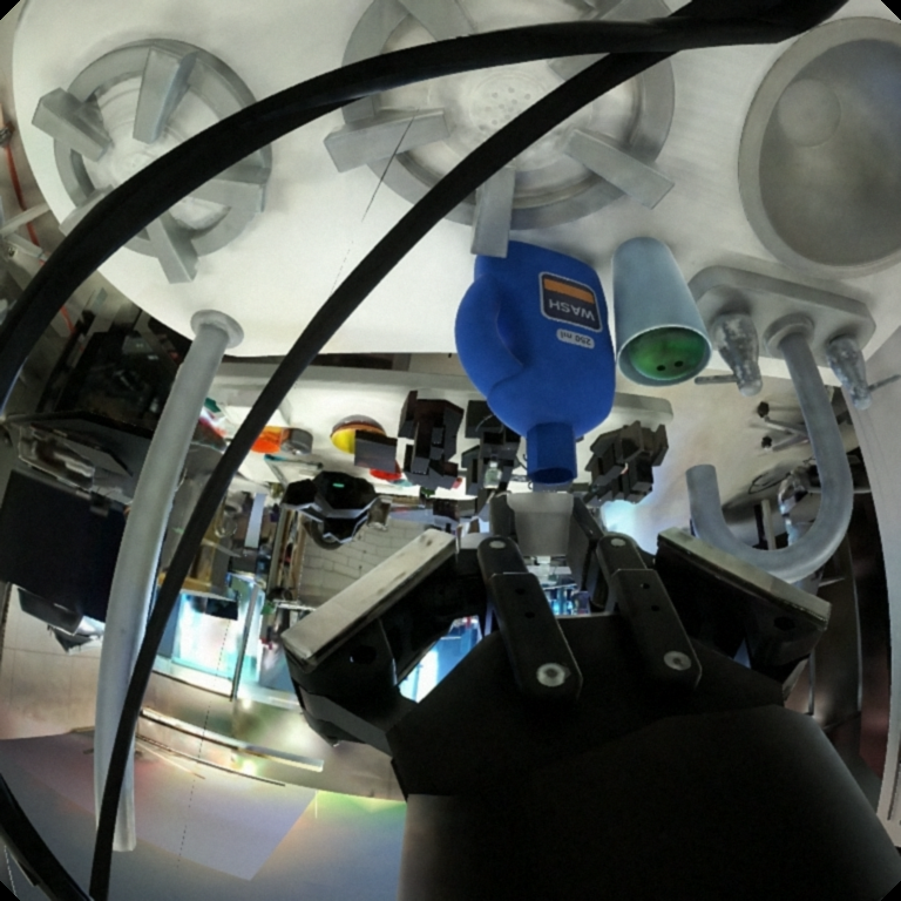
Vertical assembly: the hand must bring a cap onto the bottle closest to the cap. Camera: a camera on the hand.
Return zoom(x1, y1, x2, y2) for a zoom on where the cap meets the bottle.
zoom(470, 410, 630, 570)
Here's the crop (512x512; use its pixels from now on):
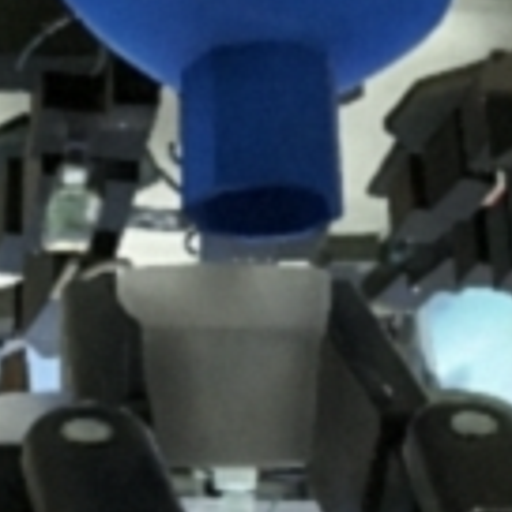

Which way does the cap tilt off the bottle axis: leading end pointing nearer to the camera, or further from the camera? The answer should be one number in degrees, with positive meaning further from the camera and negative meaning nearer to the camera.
-14
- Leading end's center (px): x=223, y=273
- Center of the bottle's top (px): x=263, y=212
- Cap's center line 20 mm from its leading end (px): x=221, y=440
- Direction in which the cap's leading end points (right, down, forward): [0.03, -0.98, 0.20]
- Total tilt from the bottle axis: 14 degrees
